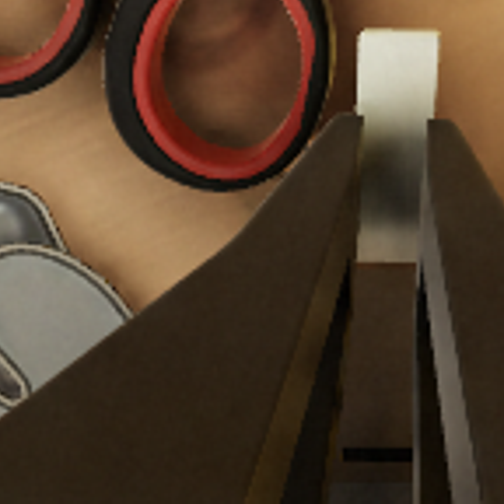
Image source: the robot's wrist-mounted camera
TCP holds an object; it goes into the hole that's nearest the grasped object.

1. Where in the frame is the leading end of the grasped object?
x=387, y=259

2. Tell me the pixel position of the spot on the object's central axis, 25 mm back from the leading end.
x=395, y=72

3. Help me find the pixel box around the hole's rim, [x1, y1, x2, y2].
[340, 447, 424, 461]

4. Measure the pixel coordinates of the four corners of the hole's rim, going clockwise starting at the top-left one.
x=341, y=447, x=424, y=447, x=424, y=461, x=340, y=461

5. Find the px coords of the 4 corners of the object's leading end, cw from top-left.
x=350, y=253, x=423, y=256, x=423, y=265, x=350, y=262

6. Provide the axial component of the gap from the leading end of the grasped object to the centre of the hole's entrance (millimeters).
20 mm

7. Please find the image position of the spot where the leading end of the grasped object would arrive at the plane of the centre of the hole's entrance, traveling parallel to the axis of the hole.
x=389, y=408

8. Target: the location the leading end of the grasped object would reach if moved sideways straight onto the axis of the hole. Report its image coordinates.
x=380, y=296

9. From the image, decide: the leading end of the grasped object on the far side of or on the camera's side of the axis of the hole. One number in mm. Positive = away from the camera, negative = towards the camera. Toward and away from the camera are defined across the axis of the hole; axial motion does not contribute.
8

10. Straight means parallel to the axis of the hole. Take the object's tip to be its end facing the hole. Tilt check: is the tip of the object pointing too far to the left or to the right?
left

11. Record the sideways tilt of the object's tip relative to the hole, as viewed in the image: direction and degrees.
Left, 3°

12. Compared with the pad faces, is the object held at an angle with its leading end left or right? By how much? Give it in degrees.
right, 1 degree

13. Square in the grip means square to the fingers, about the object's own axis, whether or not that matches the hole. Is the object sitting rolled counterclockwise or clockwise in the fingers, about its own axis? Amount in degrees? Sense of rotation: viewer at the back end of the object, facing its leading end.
counterclockwise, 1 degree

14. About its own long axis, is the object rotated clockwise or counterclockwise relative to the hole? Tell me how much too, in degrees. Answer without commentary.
counterclockwise, 1 degree

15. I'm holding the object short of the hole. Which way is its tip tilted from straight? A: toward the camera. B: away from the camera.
B

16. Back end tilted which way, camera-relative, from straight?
Toward the camera.
